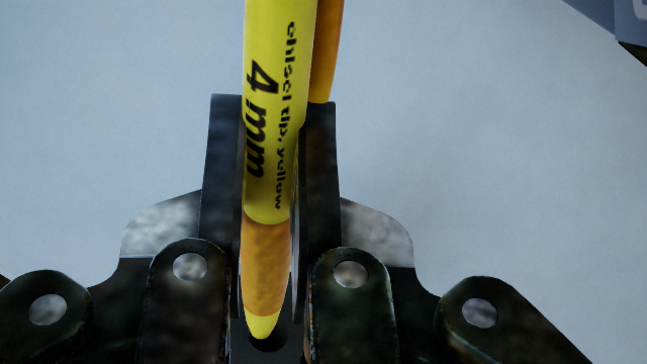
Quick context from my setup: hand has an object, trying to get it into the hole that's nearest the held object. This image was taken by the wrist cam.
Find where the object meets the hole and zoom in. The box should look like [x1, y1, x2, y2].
[200, 224, 340, 364]
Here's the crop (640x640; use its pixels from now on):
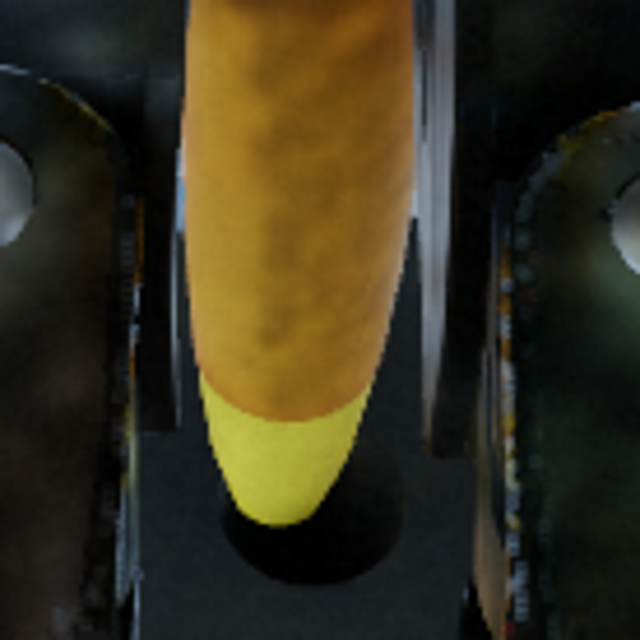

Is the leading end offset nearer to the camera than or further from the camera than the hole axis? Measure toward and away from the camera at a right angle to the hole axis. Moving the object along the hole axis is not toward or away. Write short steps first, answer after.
Leading end at (278, 489), hole at (312, 500)
Gap along the axis ≈ 8.8 mm
Pushed straight in, it lands at (274, 567)
Its miss has a component of 68.8 px nearer to the camera
Scale that way ≈ 15.27 px/mm
Offset = 68.8 / 15.27 = 4.5 mm
Answer: Nearer

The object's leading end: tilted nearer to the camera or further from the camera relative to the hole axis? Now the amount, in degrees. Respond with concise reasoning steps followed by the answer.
Leading end at (278, 489)
30 mm back along its center line: (296, 172)
If it were straight, that would be at (294, 176)
The difference has a component of 4.4 px further from the camera
At about 16.57 px/mm, that's 4.4 / 16.57 = 0.3 mm
Its back end leans asin(0.3 / 30) = 1° that way, so its leading end points nearer to the camera
Answer: 1° nearer

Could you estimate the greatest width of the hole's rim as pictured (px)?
191

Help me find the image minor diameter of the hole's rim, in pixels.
167

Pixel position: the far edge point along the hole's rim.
(317, 418)

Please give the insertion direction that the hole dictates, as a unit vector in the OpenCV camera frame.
[-0.09, 0.66, 0.75]

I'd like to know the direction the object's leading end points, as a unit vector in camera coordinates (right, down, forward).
[-0.09, 0.67, 0.74]

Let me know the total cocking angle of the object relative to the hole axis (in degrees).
1
